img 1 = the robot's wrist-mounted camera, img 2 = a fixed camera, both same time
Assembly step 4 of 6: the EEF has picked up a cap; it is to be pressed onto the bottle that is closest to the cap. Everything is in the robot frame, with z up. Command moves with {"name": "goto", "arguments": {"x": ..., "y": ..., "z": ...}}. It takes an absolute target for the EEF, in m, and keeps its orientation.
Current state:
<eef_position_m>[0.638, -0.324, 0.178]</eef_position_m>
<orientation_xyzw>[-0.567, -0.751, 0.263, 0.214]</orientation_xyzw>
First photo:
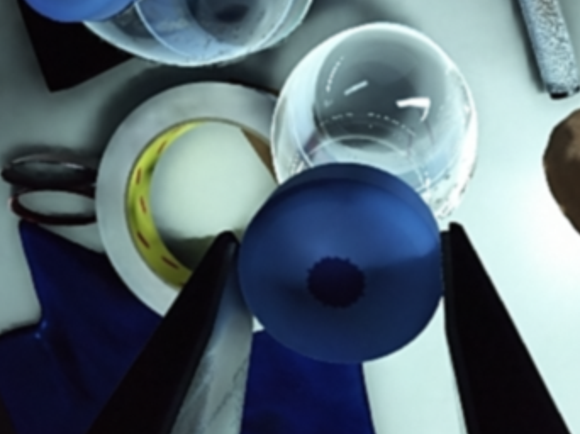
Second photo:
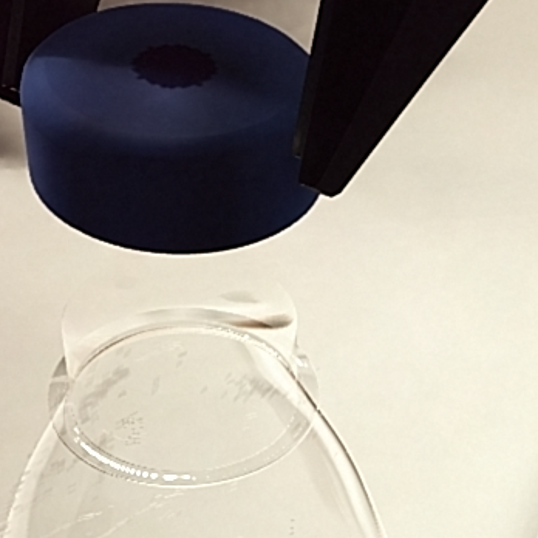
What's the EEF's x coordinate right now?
0.638
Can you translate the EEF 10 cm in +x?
{"name": "goto", "arguments": {"x": 0.738, "y": -0.324, "z": 0.178}}
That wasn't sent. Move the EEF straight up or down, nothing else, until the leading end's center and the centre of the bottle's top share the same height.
{"name": "goto", "arguments": {"x": 0.638, "y": -0.324, "z": 0.148}}
